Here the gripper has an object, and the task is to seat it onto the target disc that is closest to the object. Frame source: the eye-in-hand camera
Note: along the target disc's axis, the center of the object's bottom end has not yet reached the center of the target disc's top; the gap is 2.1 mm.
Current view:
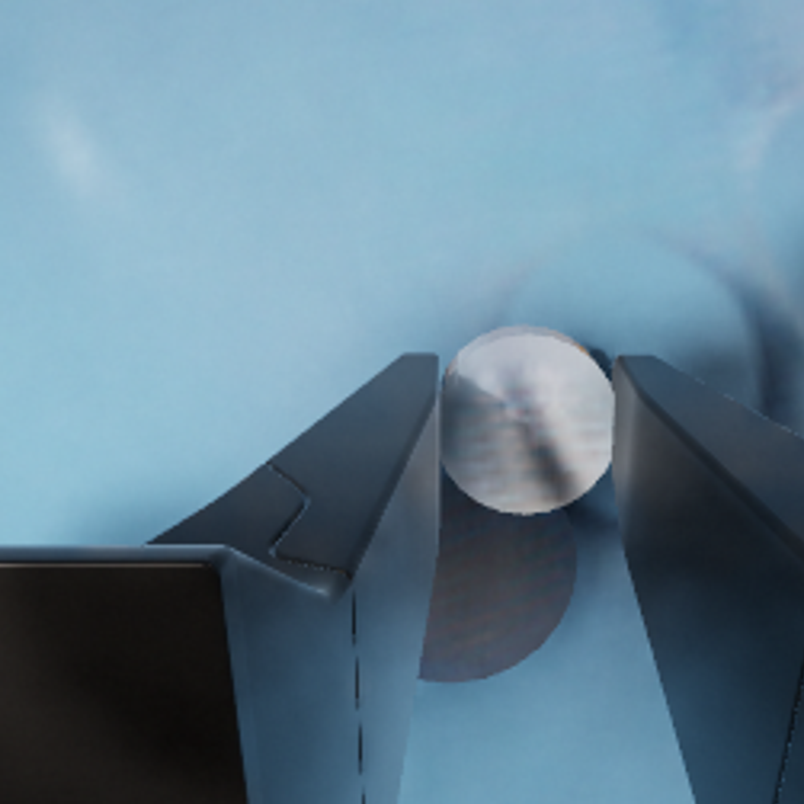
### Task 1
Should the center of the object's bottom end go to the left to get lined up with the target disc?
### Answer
yes
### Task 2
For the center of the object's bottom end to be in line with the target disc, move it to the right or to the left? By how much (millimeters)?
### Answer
11.2 mm left
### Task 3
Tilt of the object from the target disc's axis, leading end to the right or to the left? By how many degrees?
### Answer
1° right
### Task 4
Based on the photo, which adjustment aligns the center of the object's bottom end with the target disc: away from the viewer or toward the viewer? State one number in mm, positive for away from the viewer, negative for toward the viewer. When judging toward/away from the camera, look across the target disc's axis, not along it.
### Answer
17.1
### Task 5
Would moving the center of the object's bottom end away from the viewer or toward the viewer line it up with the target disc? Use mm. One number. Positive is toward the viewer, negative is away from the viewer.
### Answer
-17.1
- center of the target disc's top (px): (451, 565)
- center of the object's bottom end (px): (522, 412)
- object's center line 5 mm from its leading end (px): (525, 423)
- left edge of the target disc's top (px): (326, 588)
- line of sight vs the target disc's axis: 20°
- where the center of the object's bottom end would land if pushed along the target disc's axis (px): (520, 408)
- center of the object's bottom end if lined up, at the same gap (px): (451, 571)
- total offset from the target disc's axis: 20.5 mm
